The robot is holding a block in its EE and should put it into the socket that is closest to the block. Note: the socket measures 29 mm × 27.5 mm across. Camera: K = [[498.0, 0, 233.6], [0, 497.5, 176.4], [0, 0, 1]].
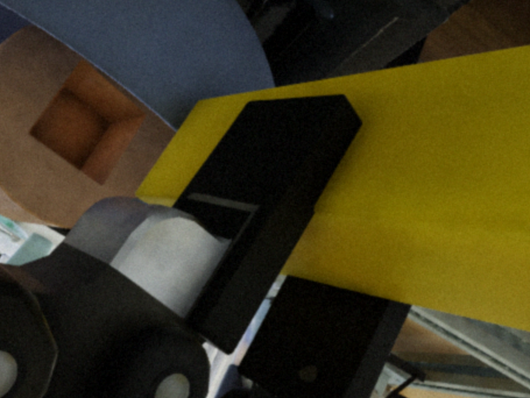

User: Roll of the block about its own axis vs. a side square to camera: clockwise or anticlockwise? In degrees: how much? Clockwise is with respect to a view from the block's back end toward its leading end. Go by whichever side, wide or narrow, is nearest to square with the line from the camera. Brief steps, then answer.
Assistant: Across its leading end, its midline runs from [173, 228] to [231, 135]
Square to the camera, that would run from [201, 238] to [205, 121]
So it's rolled about 36° clockwise
Answer: clockwise, 36 degrees
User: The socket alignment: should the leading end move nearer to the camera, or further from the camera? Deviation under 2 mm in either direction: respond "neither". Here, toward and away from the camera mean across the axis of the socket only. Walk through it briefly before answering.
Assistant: Leading end at [203, 180], socket at [92, 123]
Gap along the axis ≈ 53.1 mm
Pushed straight in, it lands at [102, 183]
Its miss has a component of 0.8 px further from the camera
Scale that way ≈ 2.99 px/mm
Offset = 0.8 / 2.99 = 0.3 mm
Answer: neither
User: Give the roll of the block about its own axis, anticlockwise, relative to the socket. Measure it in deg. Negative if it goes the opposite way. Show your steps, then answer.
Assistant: Across its leading end, its midline runs from [173, 228] to [231, 135]
Matched to the socket, that would run from [175, 230] to [229, 133]
So it's rolled about 3° clockwise
Answer: -3
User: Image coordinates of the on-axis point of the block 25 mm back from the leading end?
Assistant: [281, 182]
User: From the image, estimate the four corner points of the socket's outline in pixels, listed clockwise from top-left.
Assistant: [81, 58], [147, 114], [102, 186], [27, 133]
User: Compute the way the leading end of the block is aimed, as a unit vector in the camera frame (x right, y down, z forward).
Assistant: [-0.65, -0.02, 0.76]
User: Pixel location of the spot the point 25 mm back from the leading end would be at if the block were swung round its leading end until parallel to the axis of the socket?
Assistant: [280, 177]
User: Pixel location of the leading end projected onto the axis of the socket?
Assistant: [190, 98]
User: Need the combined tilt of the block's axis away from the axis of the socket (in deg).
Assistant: 2 degrees
